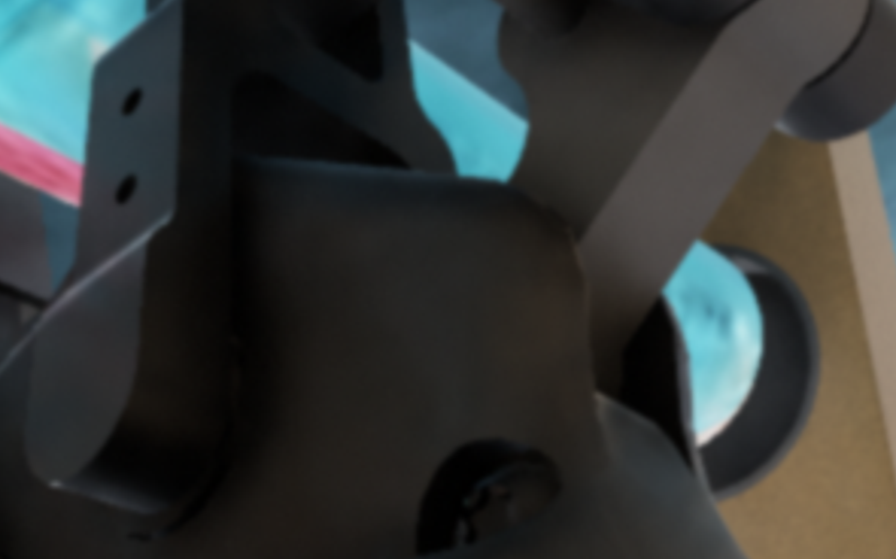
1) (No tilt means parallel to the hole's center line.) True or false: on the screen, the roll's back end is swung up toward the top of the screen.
True
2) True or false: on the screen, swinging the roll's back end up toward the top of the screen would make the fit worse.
True
